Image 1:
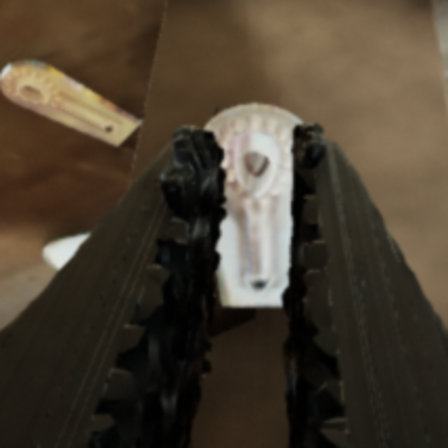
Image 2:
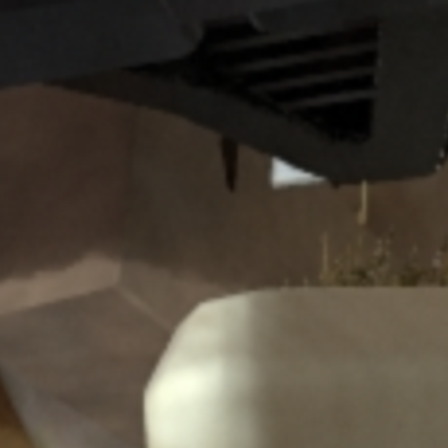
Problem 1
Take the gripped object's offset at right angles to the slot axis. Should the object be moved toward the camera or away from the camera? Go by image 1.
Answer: away from the camera
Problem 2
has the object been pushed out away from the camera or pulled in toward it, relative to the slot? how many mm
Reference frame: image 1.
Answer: pulled in toward the camera, 5.1 mm
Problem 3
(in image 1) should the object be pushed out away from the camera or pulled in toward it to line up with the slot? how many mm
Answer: pushed out away from the camera, 5.1 mm
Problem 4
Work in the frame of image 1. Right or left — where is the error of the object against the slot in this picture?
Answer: Right
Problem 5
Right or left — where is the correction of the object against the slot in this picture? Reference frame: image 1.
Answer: Left
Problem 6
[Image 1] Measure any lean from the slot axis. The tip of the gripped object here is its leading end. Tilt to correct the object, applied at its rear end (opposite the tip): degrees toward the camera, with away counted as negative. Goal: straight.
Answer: 6.0°
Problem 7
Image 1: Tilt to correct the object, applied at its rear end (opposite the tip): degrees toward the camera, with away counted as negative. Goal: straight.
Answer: 6.0°
